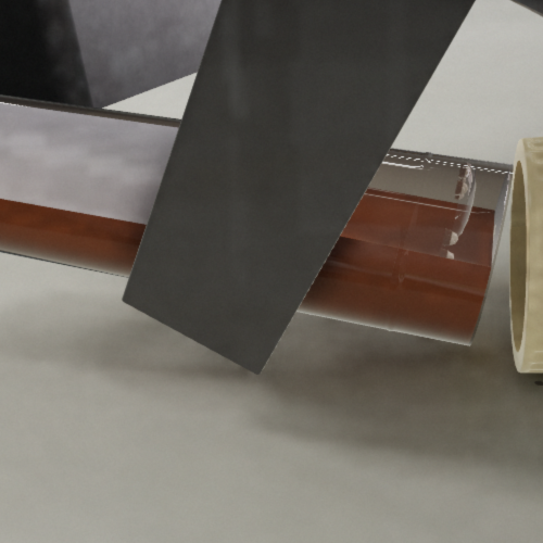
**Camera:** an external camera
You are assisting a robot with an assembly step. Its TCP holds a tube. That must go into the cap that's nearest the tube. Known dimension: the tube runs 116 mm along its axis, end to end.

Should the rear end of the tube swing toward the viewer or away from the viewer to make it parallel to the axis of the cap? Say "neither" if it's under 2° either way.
neither
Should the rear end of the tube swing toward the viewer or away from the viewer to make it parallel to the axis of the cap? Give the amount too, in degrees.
1° away
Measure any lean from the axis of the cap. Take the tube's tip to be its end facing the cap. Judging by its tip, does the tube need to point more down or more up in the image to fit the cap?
up
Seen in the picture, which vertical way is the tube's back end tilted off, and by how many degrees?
Up, 13°
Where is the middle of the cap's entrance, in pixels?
(518, 257)
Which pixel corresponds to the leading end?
(490, 257)
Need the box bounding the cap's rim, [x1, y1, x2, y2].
[510, 160, 527, 351]
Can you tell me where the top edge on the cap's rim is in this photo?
(519, 160)
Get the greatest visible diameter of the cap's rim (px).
191
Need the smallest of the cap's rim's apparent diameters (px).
17
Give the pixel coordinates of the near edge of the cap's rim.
(527, 257)
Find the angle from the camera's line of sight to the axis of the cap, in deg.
85
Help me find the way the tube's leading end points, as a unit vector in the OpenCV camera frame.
[0.94, 0.22, -0.25]
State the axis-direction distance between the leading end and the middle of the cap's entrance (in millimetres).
3.8
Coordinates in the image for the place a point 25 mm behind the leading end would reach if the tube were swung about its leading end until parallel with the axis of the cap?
(325, 263)
